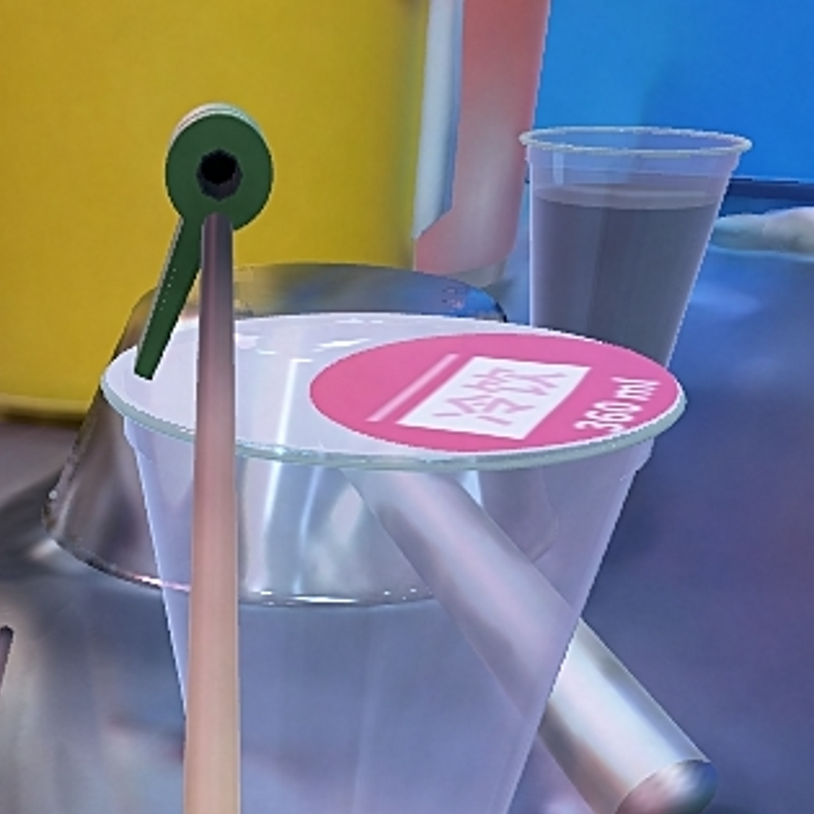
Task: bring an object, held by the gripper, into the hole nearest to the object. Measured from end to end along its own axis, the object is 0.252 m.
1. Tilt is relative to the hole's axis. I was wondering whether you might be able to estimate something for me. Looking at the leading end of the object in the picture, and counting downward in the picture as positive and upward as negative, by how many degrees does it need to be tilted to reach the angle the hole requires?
+20°
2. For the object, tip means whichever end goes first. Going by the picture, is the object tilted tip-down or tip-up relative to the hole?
tip-up
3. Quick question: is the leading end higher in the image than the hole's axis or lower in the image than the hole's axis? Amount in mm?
Lower, 6 mm
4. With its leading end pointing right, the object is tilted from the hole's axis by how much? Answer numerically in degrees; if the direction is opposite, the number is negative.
1
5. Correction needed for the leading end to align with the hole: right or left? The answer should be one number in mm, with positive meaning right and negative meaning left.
0
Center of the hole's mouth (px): (219, 175)
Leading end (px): (217, 227)
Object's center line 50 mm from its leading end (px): (215, 424)
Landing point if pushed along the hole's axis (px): (216, 213)
